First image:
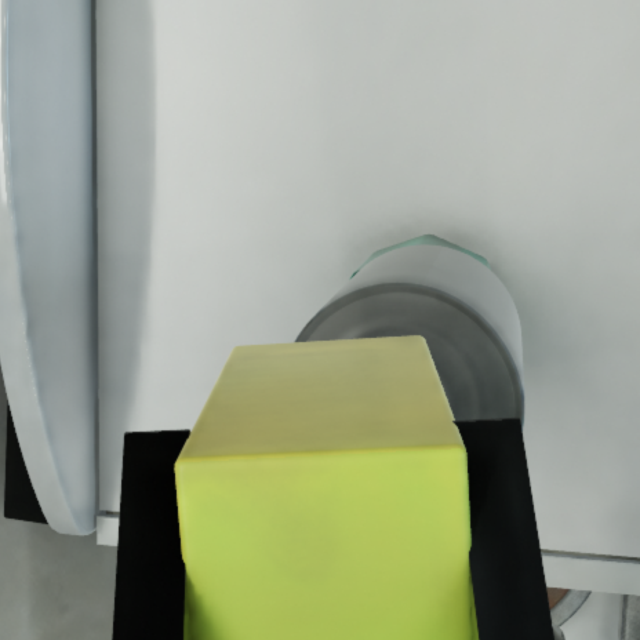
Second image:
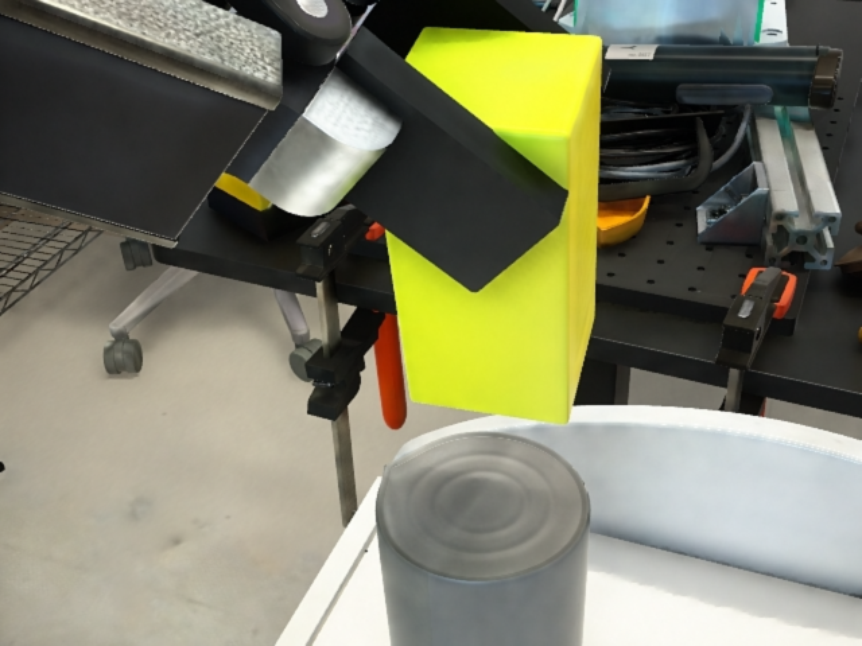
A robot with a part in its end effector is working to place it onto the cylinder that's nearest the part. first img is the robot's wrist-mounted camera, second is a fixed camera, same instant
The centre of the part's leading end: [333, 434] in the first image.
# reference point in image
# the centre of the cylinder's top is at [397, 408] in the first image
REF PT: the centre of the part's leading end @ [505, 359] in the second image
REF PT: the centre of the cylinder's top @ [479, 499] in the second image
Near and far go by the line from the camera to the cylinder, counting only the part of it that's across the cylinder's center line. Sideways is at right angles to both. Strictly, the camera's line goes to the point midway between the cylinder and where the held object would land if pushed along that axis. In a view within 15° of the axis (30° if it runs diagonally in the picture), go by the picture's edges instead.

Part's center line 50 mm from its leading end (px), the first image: [329, 557]

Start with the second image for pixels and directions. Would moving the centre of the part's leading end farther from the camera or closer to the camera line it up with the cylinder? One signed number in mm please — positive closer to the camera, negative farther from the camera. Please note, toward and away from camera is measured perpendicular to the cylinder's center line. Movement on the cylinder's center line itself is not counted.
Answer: 5

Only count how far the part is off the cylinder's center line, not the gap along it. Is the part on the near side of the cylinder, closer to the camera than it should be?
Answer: No
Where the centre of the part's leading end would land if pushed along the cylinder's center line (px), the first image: [361, 385]
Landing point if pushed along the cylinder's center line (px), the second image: [506, 481]
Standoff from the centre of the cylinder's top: 32 mm

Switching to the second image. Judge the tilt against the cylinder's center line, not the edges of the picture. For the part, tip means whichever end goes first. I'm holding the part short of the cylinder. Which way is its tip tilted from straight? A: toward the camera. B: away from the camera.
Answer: B

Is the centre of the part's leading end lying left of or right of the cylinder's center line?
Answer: Right
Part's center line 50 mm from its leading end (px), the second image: [492, 134]
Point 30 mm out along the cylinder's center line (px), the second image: [475, 383]
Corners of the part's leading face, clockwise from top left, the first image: [231, 344], [424, 333], [435, 523], [246, 531]

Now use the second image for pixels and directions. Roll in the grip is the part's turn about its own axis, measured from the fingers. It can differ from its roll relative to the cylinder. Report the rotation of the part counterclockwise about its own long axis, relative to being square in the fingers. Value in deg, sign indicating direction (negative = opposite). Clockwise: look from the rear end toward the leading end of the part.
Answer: 0
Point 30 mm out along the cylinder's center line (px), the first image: [377, 457]

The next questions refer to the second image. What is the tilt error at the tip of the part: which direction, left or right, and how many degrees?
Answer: Right, 2°

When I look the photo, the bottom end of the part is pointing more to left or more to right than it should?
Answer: right
